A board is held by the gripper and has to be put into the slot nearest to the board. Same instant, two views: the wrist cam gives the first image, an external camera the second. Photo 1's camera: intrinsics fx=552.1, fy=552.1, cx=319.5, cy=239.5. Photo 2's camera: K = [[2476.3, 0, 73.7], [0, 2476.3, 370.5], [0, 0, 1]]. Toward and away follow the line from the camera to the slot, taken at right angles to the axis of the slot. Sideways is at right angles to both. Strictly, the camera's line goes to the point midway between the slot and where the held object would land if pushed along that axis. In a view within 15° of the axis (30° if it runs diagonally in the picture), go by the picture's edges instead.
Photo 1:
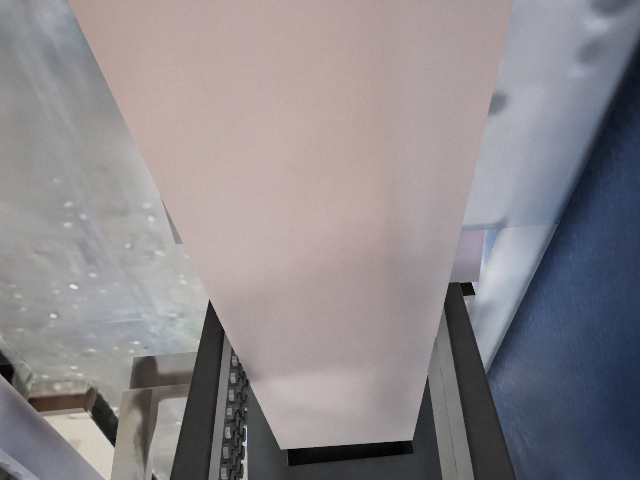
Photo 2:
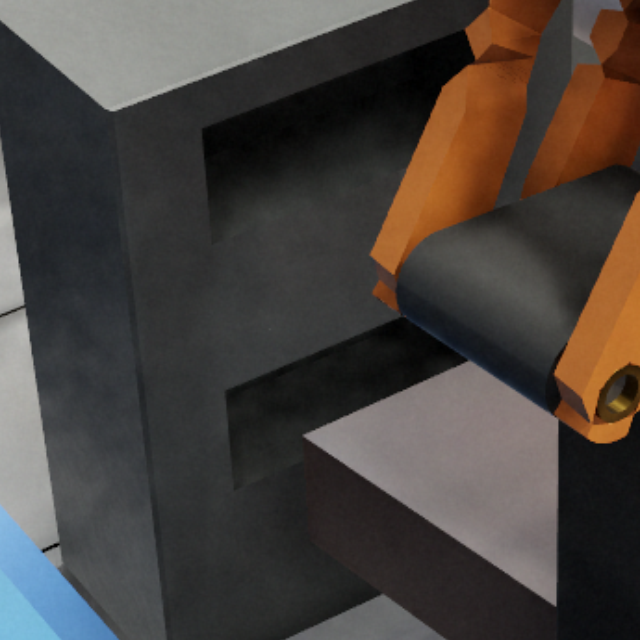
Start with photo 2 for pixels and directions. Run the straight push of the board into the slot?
No. Swing the board's back end 6.6° down in the image, pivoting on its leading end. Twist it 3.0° counterclockwise, as seen from its back end. Shift the board 1.5 mm down in the image and 1.0 mm toward the camera. Then slide it straight in.
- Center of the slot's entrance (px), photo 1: (347, 434)
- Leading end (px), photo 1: (344, 419)
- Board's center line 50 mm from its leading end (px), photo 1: (338, 362)
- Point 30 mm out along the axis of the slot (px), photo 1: (351, 400)
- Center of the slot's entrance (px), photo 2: (364, 383)
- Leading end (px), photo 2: (433, 429)
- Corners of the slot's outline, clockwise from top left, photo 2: (224, 390), (493, 277), (494, 377), (233, 490)
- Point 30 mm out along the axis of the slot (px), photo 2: (487, 490)
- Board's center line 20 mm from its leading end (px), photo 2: (528, 489)
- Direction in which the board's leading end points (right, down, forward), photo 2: [-0.53, -0.39, 0.75]
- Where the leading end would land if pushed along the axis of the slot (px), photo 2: (375, 379)
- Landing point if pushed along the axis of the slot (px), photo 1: (342, 435)
